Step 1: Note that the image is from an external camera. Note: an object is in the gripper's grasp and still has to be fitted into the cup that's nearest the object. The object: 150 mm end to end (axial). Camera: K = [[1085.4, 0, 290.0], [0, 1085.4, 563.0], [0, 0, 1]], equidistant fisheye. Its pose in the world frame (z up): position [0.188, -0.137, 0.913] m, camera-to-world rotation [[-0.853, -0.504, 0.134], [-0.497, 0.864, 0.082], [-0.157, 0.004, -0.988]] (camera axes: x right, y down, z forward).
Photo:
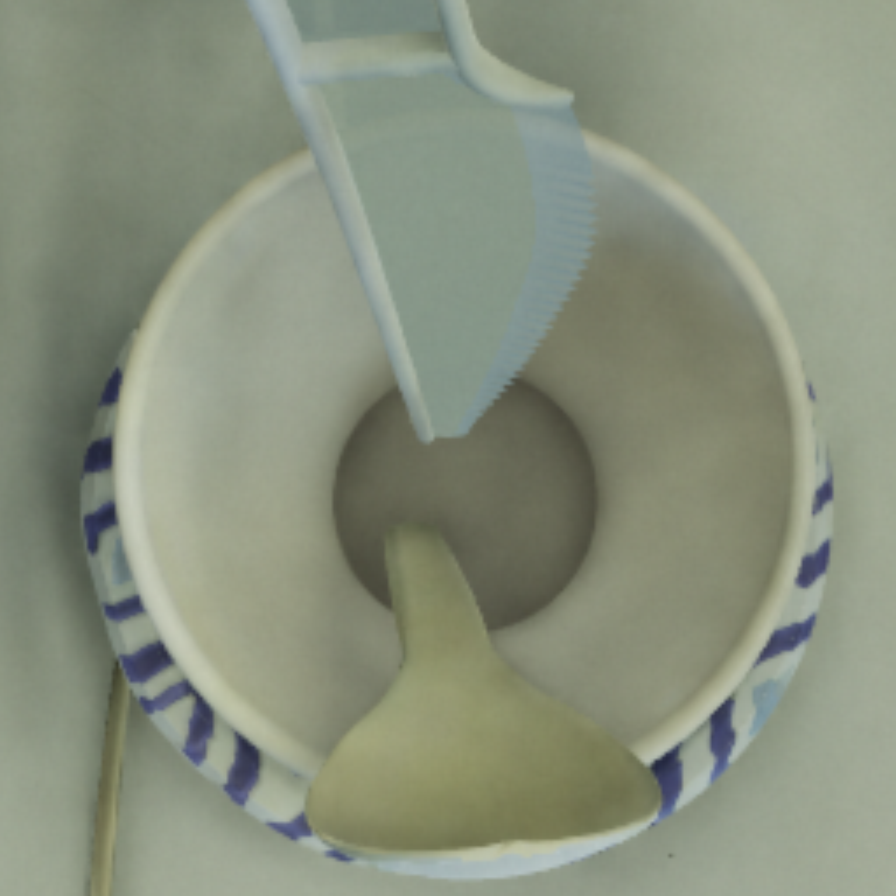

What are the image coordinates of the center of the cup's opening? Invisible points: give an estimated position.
(462, 446)
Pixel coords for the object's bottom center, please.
(447, 436)
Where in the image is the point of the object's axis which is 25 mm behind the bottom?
(419, 347)
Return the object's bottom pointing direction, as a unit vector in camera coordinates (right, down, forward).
[0.24, 0.23, 0.94]
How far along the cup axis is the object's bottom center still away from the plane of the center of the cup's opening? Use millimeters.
Hard to tell when looking along the axis: probably 0 to 13 mm. A look from the side would settle it.
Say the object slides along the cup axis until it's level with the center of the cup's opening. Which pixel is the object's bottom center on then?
(448, 439)
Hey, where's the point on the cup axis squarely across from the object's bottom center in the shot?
(462, 444)
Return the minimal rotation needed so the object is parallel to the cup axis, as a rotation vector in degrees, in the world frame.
[-9, -11, 0]
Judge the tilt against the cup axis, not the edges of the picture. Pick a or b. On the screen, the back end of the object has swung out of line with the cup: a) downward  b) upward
b
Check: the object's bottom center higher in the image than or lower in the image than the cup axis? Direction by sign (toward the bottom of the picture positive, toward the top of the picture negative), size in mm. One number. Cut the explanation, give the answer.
-0.9
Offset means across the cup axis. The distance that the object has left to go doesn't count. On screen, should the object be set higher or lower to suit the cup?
lower
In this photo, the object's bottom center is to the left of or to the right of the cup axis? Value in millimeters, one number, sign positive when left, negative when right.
1.7
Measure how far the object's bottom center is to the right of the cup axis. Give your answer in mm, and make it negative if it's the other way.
-1.7
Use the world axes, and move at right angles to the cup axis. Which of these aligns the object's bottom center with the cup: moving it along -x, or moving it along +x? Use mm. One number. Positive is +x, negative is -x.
-1.9
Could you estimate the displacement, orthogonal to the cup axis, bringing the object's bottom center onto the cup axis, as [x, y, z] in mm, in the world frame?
[-1.9, -0.1, 0.0]
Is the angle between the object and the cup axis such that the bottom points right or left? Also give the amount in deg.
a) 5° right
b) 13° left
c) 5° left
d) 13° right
a
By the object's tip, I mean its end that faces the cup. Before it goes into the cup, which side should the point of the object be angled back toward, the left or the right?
It should be angled back toward the left.
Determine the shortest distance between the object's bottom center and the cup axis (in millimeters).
1.9 mm
